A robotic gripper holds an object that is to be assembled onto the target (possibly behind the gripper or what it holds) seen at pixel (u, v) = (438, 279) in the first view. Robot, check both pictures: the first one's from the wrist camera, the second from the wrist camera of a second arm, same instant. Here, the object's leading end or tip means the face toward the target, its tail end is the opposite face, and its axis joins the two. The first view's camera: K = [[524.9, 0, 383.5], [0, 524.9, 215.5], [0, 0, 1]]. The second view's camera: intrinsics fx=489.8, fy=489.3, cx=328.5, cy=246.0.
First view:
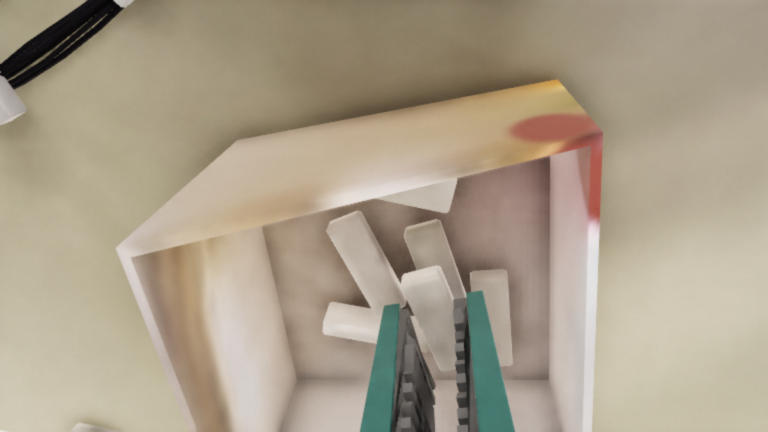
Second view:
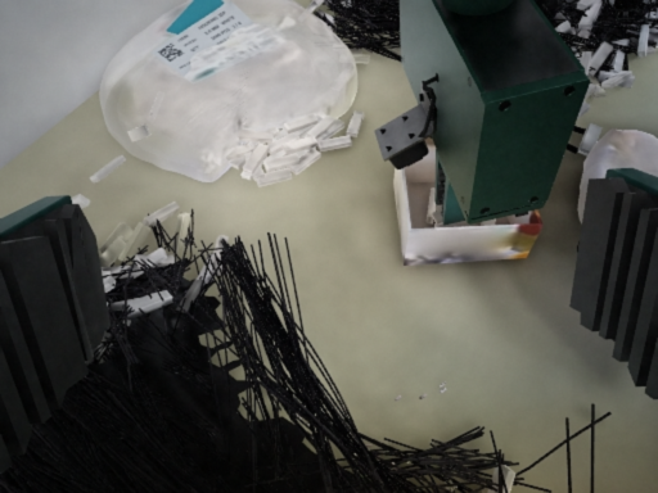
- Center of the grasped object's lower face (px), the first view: (440,313)
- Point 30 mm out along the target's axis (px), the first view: (436,349)
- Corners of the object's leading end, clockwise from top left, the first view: (401,272), (439,262), (476,351), (441,358)
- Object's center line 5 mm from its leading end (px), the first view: (440,326)
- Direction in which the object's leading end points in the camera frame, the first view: [0.09, -0.52, 0.85]
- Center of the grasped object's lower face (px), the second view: (453,215)
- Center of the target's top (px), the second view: (455,222)
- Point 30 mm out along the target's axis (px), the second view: (461,199)
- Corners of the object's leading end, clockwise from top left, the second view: (431,216), (469,204), (474,213), (437,225)
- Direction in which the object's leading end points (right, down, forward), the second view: [0.13, 0.55, 0.82]
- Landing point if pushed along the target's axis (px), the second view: (451,223)
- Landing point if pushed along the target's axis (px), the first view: (440,289)
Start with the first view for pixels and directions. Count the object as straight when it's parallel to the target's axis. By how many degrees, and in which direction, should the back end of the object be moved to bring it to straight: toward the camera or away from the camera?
5°, toward the camera
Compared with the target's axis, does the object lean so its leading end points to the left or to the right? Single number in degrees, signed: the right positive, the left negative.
-1
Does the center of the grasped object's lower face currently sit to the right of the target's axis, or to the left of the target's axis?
Right
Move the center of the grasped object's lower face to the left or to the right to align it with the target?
Left
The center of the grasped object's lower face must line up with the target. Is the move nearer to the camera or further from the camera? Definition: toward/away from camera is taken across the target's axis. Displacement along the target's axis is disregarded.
Nearer
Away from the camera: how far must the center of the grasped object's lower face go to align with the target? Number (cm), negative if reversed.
-0.37
